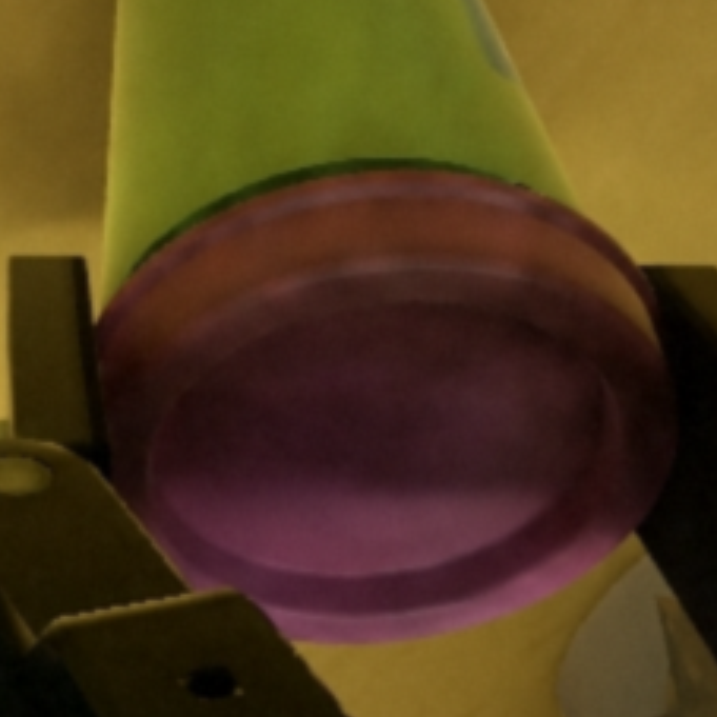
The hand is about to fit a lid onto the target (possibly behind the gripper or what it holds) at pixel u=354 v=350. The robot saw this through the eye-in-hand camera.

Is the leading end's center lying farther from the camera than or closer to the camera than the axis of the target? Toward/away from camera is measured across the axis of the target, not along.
Closer
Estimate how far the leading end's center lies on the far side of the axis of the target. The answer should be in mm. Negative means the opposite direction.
-1.8
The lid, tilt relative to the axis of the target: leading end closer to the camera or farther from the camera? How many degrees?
Farther, 1.1°
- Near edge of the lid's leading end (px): (322, 176)
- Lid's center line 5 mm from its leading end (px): (373, 433)
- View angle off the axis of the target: 47.4°
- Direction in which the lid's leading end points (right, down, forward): [0.02, -0.65, 0.76]
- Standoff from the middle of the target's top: 6.3 mm
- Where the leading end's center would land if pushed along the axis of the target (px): (353, 336)
